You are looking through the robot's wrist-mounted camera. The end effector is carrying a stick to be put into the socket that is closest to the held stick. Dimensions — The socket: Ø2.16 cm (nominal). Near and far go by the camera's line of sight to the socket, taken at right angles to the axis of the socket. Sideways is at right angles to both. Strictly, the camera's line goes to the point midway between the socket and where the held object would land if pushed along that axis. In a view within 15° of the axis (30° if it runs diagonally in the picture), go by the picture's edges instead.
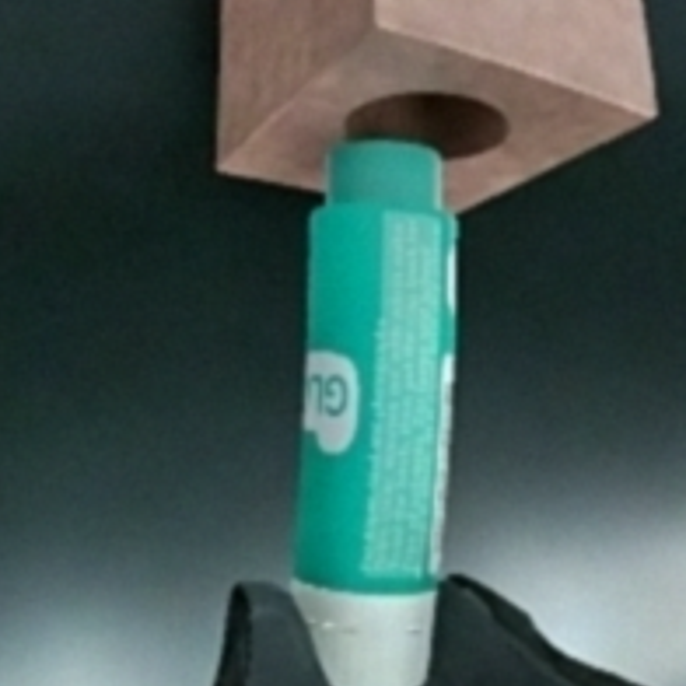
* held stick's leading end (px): [383, 156]
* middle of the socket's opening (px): [427, 129]
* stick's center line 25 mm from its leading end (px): [380, 345]
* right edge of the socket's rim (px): [510, 131]
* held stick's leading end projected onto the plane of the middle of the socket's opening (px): [383, 143]

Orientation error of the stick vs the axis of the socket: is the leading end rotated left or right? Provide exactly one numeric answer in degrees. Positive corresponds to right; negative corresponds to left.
0

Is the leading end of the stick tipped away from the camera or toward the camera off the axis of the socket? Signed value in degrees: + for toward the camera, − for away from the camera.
8

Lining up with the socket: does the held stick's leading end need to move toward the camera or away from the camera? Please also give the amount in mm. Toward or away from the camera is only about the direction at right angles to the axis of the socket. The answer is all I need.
toward, 5.1 mm

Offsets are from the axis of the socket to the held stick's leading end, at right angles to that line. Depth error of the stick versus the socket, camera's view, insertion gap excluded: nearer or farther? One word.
farther
